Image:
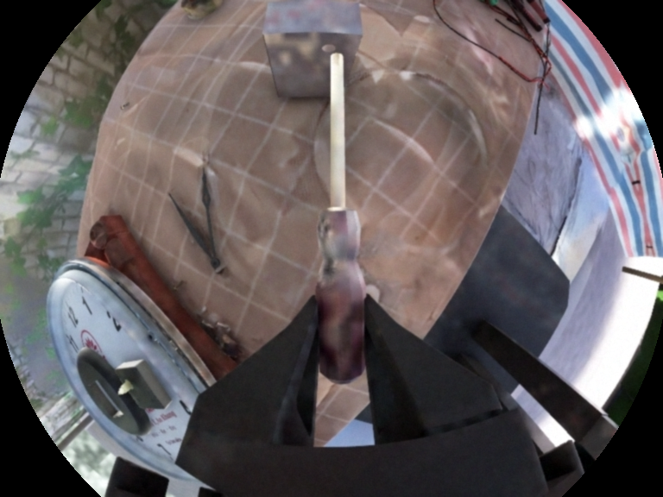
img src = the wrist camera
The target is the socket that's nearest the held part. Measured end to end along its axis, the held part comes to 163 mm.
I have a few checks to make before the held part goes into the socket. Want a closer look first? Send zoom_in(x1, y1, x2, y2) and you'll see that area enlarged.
zoom_in(290, 20, 390, 120)
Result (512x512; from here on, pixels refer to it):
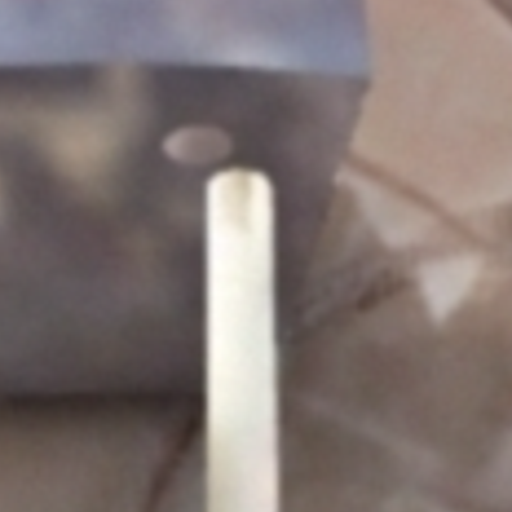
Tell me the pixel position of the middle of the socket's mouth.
(198, 145)
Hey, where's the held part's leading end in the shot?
(238, 187)
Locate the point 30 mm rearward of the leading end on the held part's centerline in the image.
(252, 423)
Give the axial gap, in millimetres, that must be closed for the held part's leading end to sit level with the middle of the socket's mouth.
9.7 mm
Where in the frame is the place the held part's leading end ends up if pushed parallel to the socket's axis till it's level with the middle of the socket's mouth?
(236, 122)
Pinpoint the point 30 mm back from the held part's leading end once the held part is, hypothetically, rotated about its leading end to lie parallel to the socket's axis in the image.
(247, 428)
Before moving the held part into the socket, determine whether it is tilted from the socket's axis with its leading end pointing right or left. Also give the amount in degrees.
left, 1°
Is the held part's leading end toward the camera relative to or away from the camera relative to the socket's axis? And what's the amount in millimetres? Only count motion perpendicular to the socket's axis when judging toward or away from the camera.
toward, 3.9 mm
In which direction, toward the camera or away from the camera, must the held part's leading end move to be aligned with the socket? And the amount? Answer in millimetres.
away, 3.9 mm
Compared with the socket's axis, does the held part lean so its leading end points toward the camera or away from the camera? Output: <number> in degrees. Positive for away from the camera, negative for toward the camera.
2
